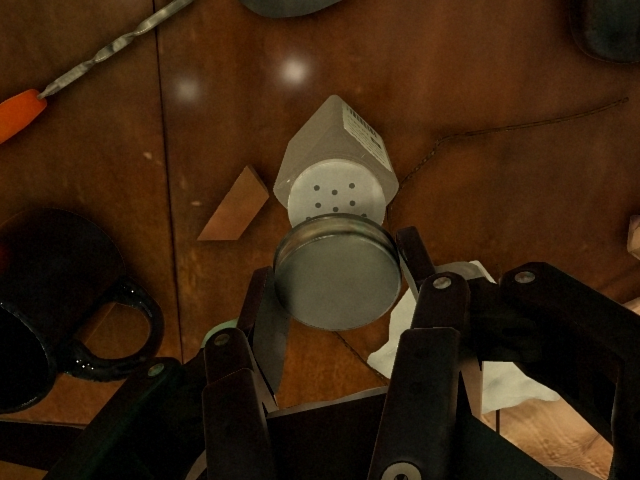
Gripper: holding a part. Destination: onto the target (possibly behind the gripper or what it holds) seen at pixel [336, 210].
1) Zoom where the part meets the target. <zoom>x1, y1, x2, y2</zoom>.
<zoom>200, 50, 480, 330</zoom>
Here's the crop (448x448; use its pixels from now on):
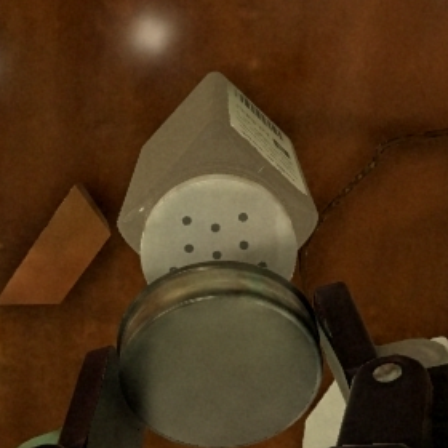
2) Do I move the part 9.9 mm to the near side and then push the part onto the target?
Not yet. Swing the part's tail end 2° left and 9° to the near side, pivoting on its leading end. Then make that move, and push it straight on.
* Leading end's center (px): (218, 345)
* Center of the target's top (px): (218, 256)
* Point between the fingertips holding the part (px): (221, 348)
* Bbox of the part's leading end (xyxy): [117, 258, 319, 419]
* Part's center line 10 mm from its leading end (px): (221, 375)
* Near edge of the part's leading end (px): (216, 258)
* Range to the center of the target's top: 18.5 cm
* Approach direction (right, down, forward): [0.02, -0.44, 0.90]
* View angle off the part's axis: 38°
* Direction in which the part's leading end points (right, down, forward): [-0.03, -0.57, 0.82]
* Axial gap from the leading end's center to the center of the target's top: 27.0 mm
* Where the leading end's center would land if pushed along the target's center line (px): (216, 292)
